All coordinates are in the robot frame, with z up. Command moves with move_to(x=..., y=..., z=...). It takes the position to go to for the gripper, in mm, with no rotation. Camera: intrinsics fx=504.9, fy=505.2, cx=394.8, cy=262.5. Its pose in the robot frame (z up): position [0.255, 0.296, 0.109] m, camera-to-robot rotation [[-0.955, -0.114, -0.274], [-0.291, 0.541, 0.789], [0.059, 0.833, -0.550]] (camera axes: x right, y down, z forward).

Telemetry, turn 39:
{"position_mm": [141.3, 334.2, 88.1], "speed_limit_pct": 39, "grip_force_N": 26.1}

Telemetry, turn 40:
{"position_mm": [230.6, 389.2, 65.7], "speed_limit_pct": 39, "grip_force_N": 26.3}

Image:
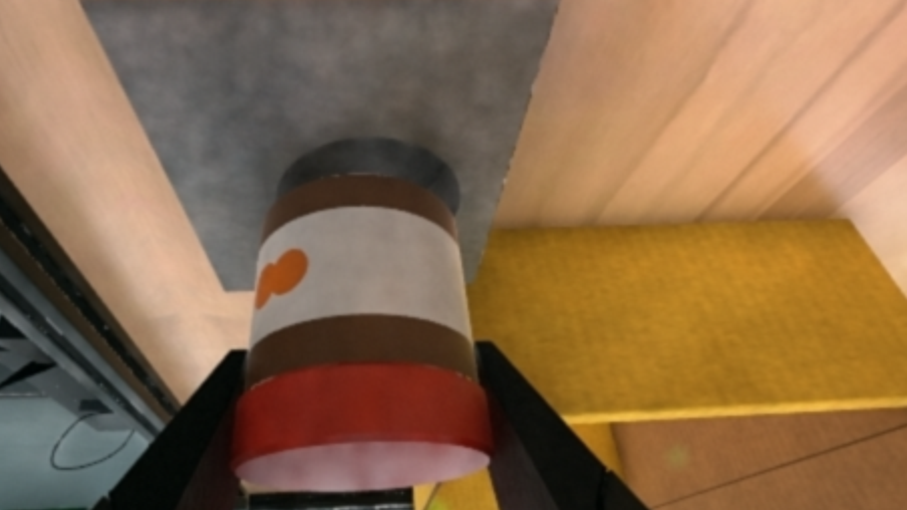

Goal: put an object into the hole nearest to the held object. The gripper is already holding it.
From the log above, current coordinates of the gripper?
[230.6, 389.2, 65.7]
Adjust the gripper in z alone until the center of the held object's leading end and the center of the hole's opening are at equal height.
move_to(x=230.6, y=389.2, z=56.3)
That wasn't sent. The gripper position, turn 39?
[141.3, 334.2, 88.1]
